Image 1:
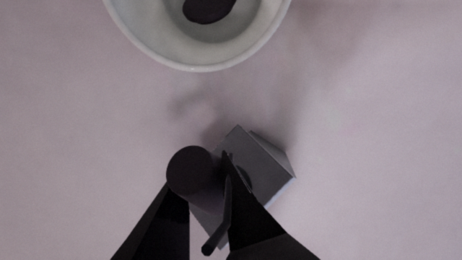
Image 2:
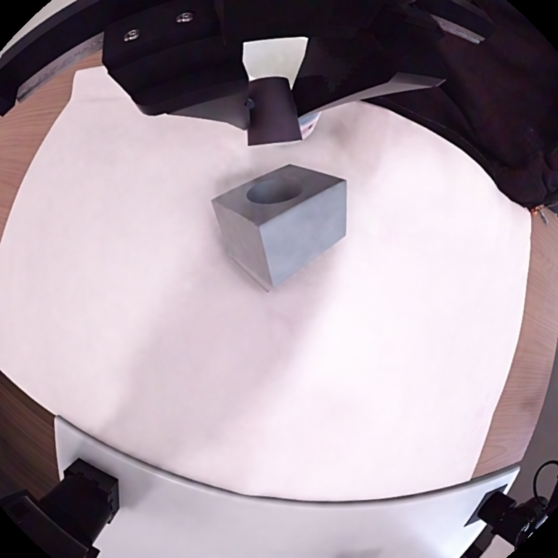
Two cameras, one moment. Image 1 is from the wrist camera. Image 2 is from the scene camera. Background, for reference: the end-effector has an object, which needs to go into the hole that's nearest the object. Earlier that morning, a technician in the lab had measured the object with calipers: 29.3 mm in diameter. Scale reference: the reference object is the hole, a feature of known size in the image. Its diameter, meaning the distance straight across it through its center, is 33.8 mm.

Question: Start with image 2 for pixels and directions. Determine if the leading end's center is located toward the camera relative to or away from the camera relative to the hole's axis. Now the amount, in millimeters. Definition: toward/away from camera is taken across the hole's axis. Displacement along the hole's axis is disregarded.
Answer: away, 1.3 mm

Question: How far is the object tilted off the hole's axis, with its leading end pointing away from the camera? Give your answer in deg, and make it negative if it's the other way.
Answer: -12

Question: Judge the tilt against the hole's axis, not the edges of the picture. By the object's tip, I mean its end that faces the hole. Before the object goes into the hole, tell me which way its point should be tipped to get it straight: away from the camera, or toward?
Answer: Away

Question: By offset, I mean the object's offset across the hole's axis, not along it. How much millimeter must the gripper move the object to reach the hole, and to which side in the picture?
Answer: 4.4 mm to the left

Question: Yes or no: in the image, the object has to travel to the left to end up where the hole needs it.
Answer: Yes

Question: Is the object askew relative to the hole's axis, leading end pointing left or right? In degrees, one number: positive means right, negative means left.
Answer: -3

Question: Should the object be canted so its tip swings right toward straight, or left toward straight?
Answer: Right

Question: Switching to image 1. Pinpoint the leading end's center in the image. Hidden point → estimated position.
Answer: [217, 186]

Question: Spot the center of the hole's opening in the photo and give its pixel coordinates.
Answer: [227, 189]

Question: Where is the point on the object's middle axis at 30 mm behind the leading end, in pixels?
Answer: [193, 172]

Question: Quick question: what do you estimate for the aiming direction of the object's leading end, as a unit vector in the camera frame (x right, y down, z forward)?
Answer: [0.29, 0.42, 0.86]

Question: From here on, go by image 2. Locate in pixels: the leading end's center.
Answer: [275, 142]

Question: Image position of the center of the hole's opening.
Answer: [275, 189]

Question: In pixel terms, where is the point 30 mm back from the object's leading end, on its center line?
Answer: [268, 89]

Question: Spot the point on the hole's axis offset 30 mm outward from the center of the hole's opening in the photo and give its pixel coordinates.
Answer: [266, 140]

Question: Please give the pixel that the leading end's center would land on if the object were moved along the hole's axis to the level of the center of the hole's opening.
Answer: [282, 187]

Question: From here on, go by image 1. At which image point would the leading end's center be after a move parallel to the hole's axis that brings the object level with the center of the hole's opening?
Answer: [233, 186]
